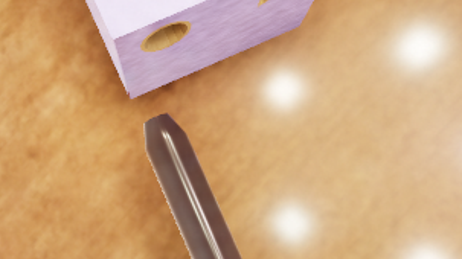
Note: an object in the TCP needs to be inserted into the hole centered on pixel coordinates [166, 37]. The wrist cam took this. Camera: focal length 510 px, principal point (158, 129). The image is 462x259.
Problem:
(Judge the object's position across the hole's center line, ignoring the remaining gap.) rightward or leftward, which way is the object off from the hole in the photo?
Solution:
leftward

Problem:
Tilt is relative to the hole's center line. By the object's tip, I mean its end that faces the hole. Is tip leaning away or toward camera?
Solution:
toward

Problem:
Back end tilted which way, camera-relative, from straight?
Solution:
Away from the camera.

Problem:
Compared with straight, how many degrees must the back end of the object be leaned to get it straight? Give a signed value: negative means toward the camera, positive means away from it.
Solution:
-4°
